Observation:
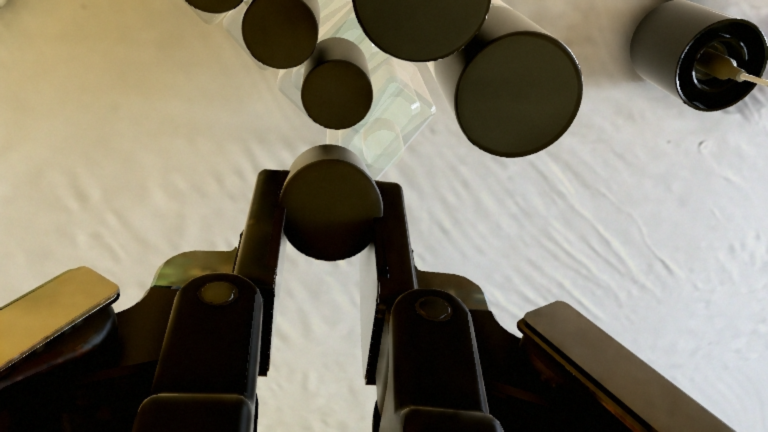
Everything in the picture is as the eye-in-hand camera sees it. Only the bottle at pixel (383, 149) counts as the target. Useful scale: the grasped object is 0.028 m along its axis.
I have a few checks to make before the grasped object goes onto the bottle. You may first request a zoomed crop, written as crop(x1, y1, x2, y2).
crop(90, 0, 450, 360)
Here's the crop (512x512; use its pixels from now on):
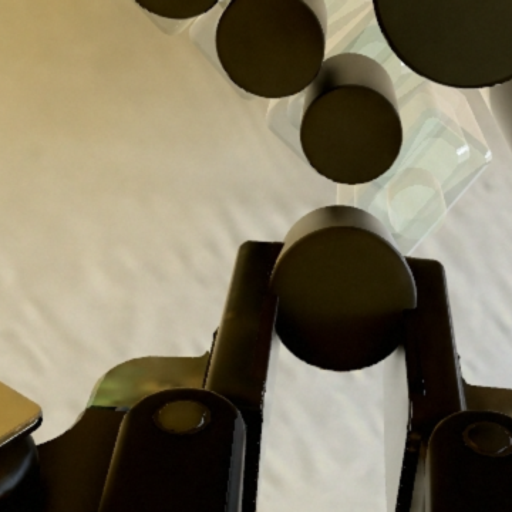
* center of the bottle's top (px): (417, 212)
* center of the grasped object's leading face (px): (339, 265)
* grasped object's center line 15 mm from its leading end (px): (341, 283)
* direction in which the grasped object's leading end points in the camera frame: [-0.10, -0.21, 0.97]
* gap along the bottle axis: 49 mm
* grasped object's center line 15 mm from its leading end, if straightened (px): (338, 310)
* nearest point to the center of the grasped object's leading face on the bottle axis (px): (439, 325)

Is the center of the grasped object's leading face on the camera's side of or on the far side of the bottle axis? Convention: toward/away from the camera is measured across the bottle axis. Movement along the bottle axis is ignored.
camera's side

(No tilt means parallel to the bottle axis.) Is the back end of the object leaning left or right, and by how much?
Right, 3.0°

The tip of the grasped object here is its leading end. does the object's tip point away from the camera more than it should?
yes

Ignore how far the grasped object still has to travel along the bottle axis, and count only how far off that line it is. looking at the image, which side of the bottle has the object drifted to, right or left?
left
